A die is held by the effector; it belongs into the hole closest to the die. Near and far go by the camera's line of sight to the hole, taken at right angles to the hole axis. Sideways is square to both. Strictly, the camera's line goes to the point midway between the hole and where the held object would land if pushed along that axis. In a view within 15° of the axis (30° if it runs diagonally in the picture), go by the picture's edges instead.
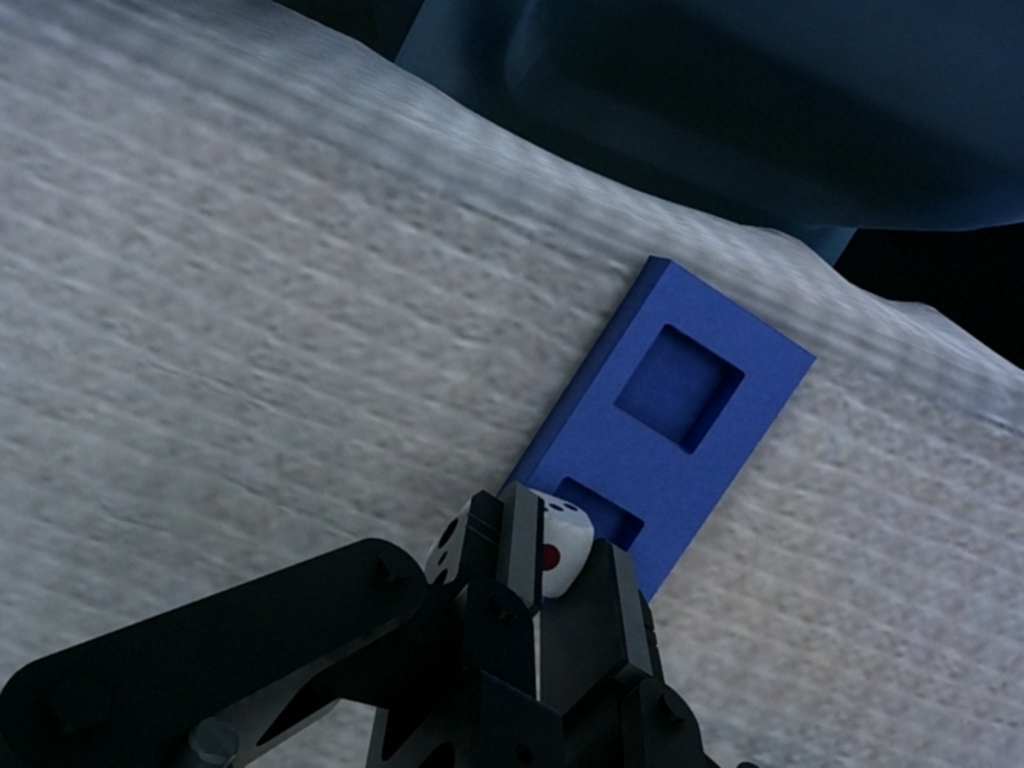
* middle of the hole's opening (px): [579, 539]
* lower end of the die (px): [536, 527]
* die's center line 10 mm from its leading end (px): [542, 545]
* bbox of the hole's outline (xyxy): [512, 474, 646, 601]
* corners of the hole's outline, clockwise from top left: [565, 474], [646, 522], [593, 601], [512, 556]
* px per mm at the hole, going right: 4.5
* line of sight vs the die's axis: 22°
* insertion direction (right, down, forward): [-0.10, -0.20, 0.97]
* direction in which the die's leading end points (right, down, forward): [-0.09, -0.20, 0.98]
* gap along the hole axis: 2.8 mm
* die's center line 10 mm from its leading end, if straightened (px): [543, 545]
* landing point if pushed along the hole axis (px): [534, 523]

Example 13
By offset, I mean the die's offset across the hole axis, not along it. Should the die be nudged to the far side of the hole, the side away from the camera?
Yes

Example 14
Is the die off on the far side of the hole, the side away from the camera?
No

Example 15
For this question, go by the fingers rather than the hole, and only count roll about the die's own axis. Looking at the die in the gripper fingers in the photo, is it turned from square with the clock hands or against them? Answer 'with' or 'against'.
against

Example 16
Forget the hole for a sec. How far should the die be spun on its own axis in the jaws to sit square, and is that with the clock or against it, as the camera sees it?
13 degrees with the clock

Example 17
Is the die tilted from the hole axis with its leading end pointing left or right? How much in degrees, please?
right, 1°

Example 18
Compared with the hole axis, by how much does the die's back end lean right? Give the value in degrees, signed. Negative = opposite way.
-1

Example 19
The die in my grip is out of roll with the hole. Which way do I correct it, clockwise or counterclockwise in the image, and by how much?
Clockwise, by 10°.

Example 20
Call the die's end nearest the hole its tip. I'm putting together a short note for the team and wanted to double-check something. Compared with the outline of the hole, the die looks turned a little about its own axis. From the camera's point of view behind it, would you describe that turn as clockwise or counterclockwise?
Counterclockwise
